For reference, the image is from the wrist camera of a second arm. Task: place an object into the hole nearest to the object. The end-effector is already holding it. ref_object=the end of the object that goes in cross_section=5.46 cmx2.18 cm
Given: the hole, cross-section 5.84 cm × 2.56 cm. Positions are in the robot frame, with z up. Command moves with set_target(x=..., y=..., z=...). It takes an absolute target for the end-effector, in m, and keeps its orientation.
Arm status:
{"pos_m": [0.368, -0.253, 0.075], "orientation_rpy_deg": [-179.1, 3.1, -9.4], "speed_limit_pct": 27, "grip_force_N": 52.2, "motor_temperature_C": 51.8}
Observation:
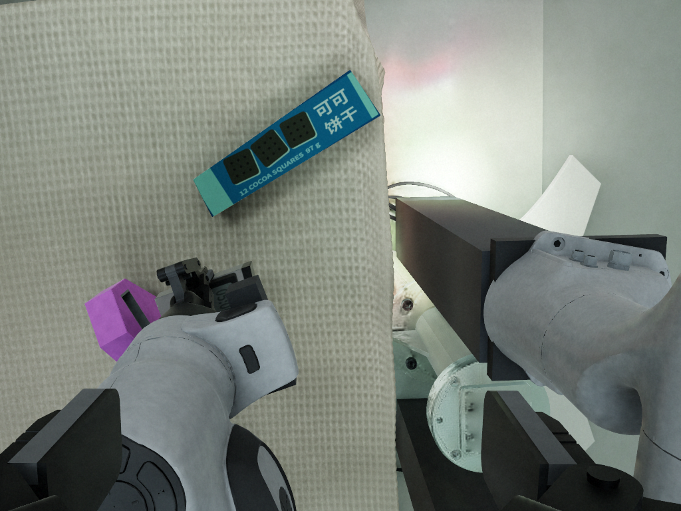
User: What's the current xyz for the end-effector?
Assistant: [0.368, -0.253, 0.075]
